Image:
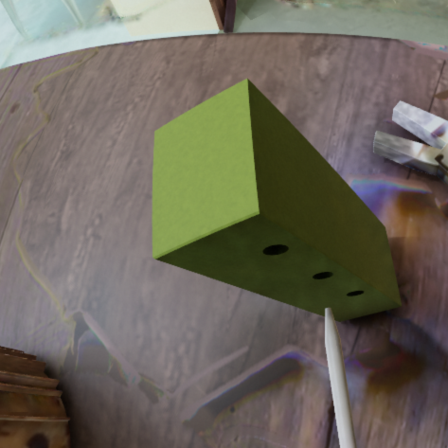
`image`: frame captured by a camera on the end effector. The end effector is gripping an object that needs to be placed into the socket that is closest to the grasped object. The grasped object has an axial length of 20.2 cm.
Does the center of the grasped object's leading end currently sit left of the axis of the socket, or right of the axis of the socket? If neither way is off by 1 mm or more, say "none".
none
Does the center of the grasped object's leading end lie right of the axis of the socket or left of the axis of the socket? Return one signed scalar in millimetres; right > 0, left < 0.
0
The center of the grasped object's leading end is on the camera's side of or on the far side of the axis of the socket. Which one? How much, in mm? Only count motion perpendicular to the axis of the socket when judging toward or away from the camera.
far side, 2 mm
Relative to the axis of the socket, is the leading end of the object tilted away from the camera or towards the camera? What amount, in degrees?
away, 4.5°
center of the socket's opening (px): x=323, y=275
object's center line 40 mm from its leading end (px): x=345, y=420
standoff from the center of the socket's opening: 12 mm
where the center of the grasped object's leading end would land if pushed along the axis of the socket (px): x=322, y=277
